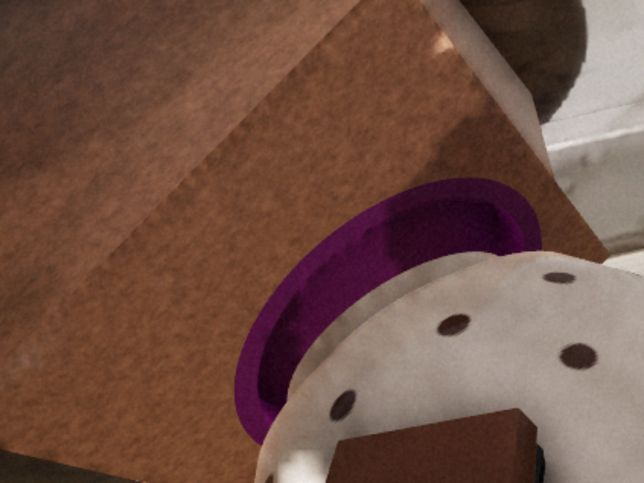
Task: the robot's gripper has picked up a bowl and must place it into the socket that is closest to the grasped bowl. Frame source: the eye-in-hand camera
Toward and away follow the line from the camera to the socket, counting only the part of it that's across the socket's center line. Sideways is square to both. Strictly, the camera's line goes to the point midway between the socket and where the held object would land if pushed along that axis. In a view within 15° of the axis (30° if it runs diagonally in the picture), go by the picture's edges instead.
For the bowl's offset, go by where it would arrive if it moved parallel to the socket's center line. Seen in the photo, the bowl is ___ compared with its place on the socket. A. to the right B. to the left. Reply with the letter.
B
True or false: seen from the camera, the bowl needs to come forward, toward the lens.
False
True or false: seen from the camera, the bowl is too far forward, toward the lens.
True
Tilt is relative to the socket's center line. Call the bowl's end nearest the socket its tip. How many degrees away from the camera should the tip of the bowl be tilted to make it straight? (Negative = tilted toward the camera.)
6°
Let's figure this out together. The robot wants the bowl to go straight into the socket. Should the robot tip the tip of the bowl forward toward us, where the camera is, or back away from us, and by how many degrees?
Back away from us, 6 degrees.
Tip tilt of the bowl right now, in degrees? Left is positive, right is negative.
-5°
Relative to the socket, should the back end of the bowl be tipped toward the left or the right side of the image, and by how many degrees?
Toward the right side, 5 degrees
